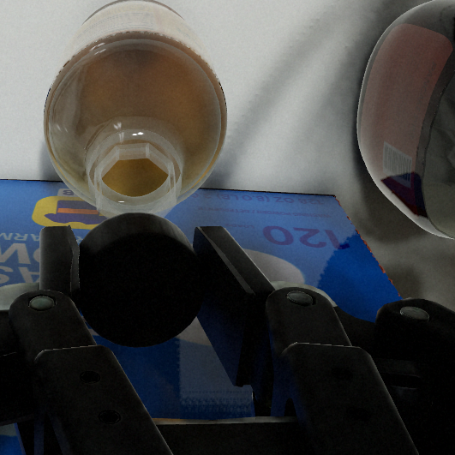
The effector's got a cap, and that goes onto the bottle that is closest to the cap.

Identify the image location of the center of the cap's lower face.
(132, 269)

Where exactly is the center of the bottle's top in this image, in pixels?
(135, 192)

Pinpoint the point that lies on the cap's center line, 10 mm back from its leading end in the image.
(140, 287)

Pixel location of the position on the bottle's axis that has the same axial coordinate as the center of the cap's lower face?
(135, 249)

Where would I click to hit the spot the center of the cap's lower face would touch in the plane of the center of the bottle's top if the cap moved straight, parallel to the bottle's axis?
(132, 209)

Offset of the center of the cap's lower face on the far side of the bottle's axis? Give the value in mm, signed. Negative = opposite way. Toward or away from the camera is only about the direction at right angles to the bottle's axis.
+5.3

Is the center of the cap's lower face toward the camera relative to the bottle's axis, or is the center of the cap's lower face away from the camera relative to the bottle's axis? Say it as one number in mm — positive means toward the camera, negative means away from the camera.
-5.3

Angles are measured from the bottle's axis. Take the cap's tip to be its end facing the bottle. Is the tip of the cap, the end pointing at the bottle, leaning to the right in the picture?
No

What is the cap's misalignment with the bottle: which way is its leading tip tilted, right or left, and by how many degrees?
Left, 10 degrees

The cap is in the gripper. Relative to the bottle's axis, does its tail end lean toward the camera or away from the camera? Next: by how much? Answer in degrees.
3 degrees toward

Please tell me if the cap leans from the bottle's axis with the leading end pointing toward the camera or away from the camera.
Away
